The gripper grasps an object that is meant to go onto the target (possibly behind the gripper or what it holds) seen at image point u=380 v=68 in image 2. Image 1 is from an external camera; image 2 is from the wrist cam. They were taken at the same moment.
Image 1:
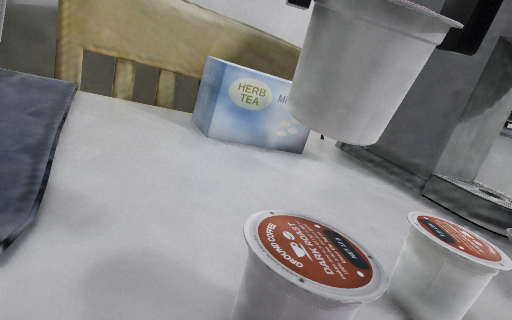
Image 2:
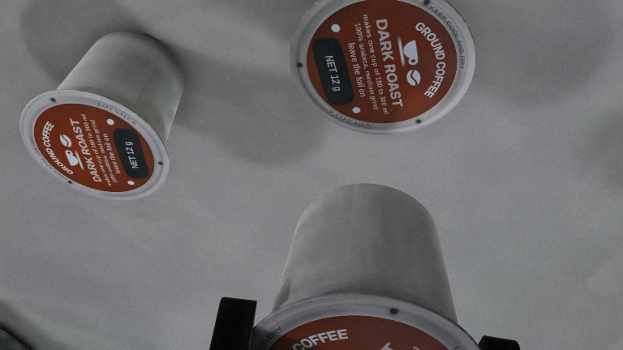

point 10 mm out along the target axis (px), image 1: [325, 219]
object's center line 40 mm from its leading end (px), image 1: [377, 14]
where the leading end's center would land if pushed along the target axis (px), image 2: [374, 141]
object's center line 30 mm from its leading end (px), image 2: [362, 327]

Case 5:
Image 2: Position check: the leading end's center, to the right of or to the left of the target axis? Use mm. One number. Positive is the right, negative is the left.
0
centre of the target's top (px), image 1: [315, 244]
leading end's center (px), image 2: [366, 238]
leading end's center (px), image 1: [330, 122]

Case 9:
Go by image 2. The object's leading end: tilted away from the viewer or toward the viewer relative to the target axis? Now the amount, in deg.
away, 11°

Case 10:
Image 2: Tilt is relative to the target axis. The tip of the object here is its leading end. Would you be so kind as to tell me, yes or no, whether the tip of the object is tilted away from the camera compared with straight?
Yes

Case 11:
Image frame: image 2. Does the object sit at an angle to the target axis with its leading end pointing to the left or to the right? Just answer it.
left
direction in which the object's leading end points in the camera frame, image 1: [-0.29, 0.84, 0.46]
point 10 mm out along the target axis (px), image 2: [378, 91]

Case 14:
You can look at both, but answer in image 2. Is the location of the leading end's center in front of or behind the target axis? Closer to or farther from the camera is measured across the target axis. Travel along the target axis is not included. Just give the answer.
behind

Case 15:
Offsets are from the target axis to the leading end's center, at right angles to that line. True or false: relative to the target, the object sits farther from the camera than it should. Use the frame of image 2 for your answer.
True
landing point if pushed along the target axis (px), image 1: [297, 208]

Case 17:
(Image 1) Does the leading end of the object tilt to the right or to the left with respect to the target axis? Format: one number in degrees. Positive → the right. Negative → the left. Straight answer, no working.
-3

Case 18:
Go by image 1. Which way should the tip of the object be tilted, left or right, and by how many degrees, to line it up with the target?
Right, 3 degrees
